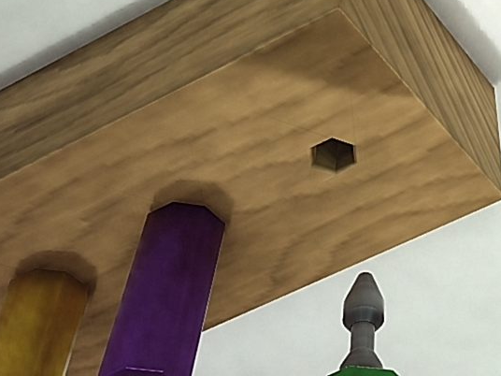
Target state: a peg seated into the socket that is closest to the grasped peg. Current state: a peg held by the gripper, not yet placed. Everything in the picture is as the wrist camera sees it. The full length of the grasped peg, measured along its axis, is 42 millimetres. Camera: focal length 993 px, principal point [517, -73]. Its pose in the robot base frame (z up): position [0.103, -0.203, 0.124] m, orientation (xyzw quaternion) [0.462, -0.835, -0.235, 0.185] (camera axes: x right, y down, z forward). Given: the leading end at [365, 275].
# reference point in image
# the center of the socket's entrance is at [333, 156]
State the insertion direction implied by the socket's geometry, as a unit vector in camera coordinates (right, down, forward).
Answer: [-0.09, -0.56, 0.82]
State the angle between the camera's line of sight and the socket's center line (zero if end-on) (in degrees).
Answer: 47°
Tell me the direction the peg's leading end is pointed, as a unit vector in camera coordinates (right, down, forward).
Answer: [-0.10, -0.50, 0.86]
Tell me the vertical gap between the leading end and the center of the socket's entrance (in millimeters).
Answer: 26 mm
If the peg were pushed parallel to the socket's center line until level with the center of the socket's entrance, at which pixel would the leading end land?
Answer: [372, 113]
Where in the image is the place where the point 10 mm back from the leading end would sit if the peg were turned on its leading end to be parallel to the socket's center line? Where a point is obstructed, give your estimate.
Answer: [362, 354]
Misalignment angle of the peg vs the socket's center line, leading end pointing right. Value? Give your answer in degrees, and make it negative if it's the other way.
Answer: 0
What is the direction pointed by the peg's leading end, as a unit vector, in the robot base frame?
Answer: [-0.06, 0.05, -1.00]
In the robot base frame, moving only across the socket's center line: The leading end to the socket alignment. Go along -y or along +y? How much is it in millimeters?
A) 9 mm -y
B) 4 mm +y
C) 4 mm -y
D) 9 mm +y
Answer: D
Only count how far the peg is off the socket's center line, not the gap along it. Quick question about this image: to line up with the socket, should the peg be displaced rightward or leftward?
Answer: It should be displaced leftward.
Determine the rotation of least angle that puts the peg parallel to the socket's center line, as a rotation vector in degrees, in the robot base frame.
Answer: [-3, -4, 0]
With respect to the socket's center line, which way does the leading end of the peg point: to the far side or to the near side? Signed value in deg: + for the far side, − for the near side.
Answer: 5
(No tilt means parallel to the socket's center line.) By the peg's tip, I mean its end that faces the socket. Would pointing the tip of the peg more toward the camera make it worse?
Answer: No
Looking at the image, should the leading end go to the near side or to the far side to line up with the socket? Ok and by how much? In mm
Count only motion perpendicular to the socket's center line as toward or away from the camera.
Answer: far side, 9 mm
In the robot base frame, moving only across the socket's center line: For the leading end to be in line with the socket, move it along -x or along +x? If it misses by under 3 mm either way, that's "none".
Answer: -x
